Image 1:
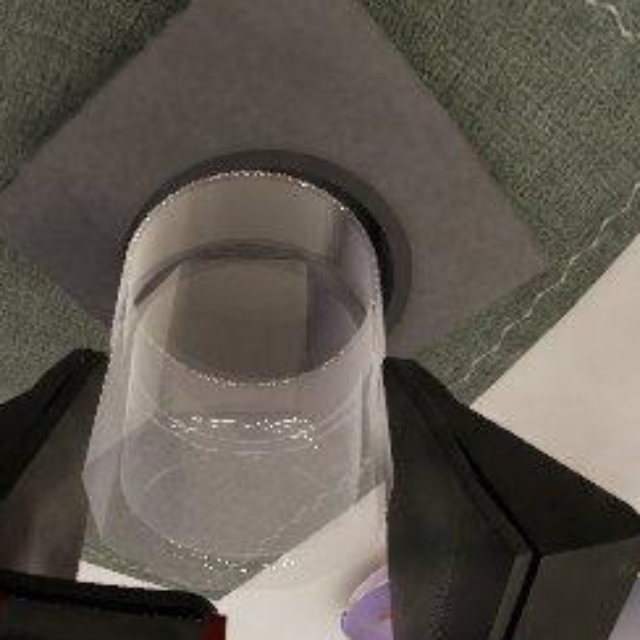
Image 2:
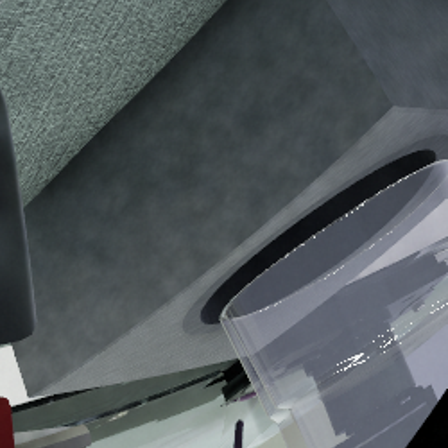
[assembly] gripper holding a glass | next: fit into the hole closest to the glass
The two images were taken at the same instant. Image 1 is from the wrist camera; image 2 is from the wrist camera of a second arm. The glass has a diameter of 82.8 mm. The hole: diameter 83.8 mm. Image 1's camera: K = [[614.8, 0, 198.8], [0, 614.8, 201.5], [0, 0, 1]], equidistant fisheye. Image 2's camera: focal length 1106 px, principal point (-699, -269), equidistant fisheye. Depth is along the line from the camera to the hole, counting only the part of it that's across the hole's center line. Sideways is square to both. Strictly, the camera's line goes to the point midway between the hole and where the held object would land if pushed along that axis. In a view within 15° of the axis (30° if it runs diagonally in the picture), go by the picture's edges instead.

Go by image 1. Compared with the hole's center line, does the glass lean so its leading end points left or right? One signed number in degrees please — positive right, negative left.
-1
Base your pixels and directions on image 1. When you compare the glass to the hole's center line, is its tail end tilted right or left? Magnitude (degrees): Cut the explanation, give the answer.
1° right
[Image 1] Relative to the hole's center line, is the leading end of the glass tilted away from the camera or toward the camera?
away
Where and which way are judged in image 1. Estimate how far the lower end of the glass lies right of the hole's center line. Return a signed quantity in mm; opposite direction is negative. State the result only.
-4.9
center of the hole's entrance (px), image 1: (266, 285)
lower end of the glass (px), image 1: (251, 290)
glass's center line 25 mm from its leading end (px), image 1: (248, 337)
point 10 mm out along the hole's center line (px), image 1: (265, 304)
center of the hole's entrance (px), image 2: (321, 243)
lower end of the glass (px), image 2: (339, 245)
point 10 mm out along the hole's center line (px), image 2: (335, 271)
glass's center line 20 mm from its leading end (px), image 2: (364, 304)
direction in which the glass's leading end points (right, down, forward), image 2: [0.01, -0.62, 0.78]
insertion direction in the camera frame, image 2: [0.03, -0.58, 0.82]
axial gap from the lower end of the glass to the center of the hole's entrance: 3.4 mm
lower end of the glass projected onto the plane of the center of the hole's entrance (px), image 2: (334, 235)
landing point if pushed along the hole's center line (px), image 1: (251, 284)
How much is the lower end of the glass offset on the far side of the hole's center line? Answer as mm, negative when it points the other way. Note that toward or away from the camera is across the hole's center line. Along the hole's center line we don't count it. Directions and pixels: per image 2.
1.9
